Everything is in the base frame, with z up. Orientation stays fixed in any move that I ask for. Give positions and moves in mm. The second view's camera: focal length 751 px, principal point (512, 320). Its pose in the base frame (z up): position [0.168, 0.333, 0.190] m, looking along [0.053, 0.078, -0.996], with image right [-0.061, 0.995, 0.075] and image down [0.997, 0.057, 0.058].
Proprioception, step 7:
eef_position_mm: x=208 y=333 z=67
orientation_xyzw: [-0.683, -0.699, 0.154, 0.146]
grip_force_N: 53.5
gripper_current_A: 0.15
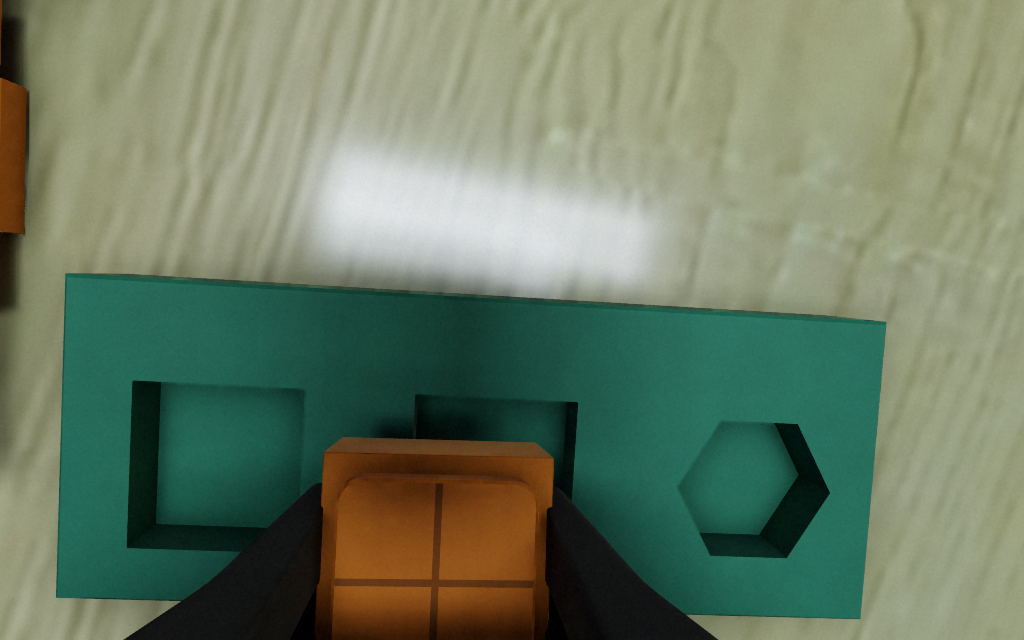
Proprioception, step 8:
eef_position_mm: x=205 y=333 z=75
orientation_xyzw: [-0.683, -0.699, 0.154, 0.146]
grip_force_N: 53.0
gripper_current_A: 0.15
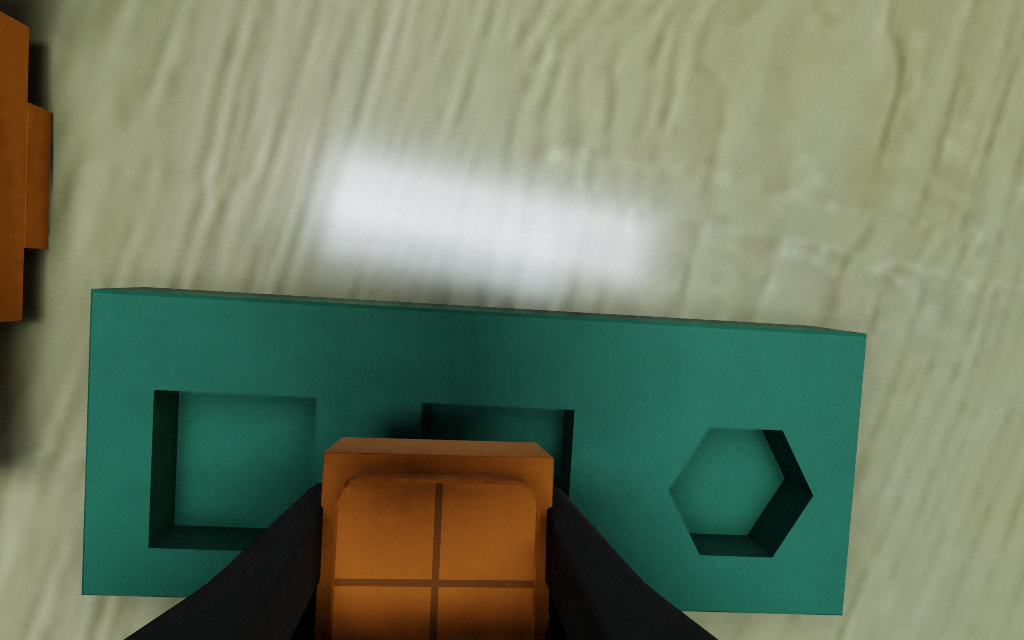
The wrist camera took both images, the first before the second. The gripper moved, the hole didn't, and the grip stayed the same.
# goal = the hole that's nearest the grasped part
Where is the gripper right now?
x=205 y=333 z=75
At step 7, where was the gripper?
x=208 y=333 z=67
